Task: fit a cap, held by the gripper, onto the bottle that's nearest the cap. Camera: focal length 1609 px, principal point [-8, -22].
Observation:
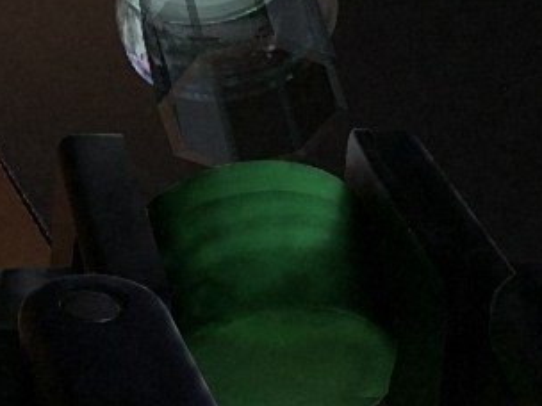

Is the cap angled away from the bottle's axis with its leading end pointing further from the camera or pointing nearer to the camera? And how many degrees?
3° nearer
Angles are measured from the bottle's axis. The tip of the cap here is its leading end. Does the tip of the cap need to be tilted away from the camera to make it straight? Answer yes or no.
yes
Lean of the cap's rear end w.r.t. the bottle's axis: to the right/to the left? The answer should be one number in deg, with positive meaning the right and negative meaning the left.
-3
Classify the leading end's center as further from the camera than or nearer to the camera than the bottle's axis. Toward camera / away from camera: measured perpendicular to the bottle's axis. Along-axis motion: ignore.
Further
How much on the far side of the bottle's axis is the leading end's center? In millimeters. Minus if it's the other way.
2.5
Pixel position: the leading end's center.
[245, 235]
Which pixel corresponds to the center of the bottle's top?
[254, 107]
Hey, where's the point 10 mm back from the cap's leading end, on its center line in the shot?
[260, 317]
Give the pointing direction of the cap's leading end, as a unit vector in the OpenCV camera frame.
[-0.04, -0.69, 0.72]
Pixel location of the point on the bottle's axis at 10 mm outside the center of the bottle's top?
[272, 174]
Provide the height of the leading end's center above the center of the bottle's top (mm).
14.9
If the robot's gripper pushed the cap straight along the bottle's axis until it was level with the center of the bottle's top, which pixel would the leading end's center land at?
[219, 132]
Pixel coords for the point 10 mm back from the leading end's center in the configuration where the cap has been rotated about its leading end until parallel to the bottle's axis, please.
[264, 313]
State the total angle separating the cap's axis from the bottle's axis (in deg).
4
